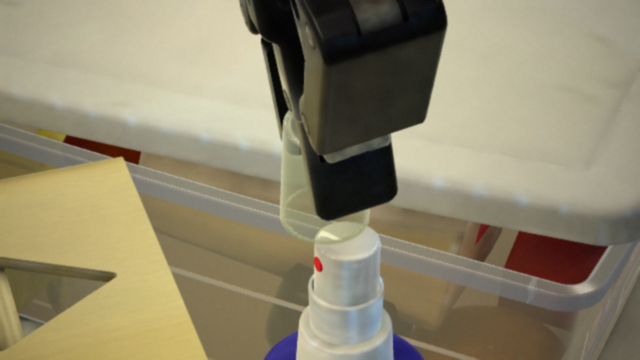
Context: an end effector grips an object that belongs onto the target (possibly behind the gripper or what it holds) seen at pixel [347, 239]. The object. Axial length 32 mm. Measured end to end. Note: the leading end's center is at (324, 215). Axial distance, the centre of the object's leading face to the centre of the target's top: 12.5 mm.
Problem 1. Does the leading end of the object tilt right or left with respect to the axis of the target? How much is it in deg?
1° left
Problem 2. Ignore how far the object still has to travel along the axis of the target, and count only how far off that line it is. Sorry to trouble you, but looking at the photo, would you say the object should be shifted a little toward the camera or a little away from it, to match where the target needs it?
away
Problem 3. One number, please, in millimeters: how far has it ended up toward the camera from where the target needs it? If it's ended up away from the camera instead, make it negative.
+5.4 mm
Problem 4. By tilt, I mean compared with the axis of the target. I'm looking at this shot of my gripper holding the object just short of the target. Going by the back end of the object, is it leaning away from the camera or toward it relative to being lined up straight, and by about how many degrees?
Toward the camera, 4°
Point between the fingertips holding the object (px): (340, 169)
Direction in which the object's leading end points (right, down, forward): [-0.02, 0.76, 0.65]
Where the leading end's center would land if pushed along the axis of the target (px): (324, 251)
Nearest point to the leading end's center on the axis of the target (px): (348, 203)
